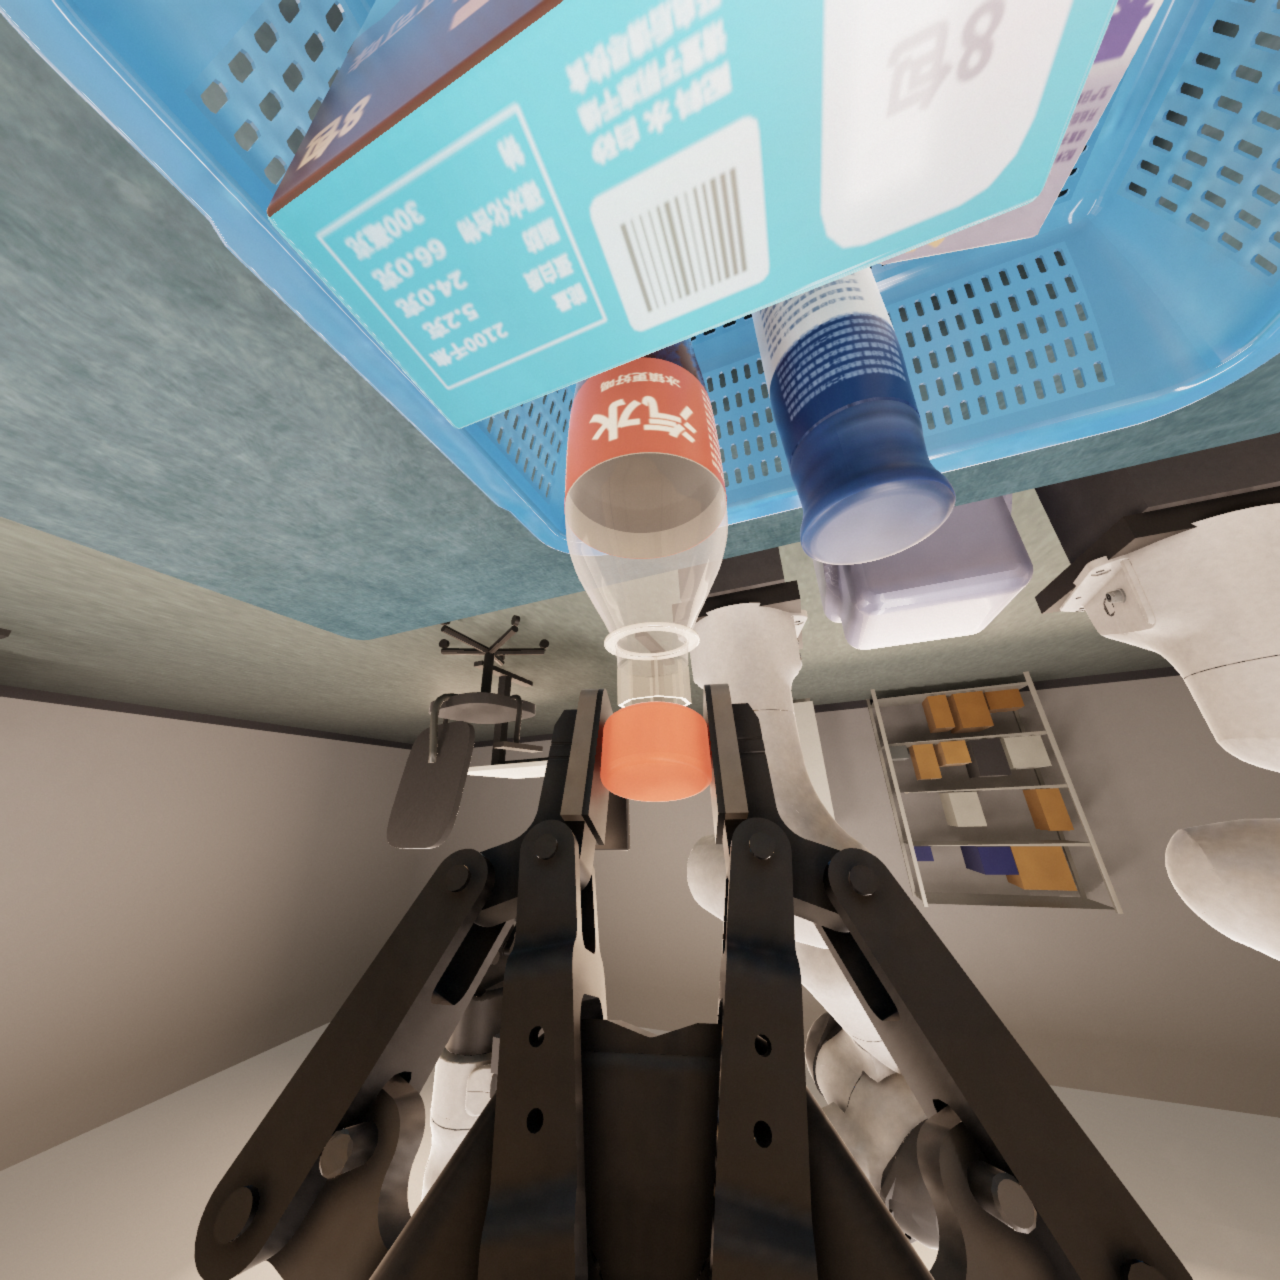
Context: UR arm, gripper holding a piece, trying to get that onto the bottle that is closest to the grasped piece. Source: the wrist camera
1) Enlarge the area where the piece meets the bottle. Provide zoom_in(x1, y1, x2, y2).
zoom_in(560, 620, 730, 790)
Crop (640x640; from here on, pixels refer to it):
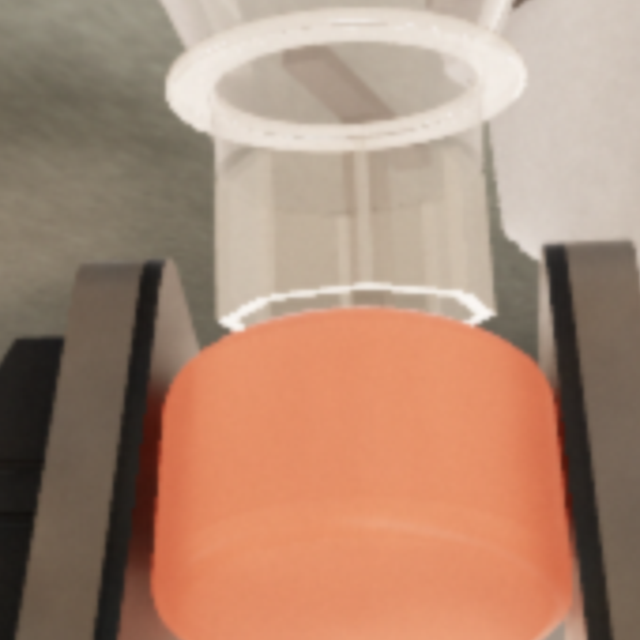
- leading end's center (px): [358, 401]
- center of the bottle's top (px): [357, 318]
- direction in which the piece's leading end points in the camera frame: [0.00, -0.76, 0.65]
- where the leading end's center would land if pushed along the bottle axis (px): [352, 274]

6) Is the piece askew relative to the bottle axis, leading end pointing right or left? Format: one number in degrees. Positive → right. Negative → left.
1

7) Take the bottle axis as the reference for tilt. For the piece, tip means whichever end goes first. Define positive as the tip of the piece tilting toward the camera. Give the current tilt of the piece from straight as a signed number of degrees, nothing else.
-19

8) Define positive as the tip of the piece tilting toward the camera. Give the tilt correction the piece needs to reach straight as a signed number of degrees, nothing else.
19

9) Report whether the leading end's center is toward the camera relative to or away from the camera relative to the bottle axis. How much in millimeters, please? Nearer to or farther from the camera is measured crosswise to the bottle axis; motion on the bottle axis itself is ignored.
toward, 15.0 mm

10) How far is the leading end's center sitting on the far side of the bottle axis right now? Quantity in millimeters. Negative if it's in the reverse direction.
-15.0

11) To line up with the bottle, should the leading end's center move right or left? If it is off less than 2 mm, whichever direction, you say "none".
none

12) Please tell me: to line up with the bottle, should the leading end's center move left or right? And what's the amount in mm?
right, 0.2 mm

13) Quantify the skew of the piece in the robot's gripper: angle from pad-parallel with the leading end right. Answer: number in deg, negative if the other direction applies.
-1
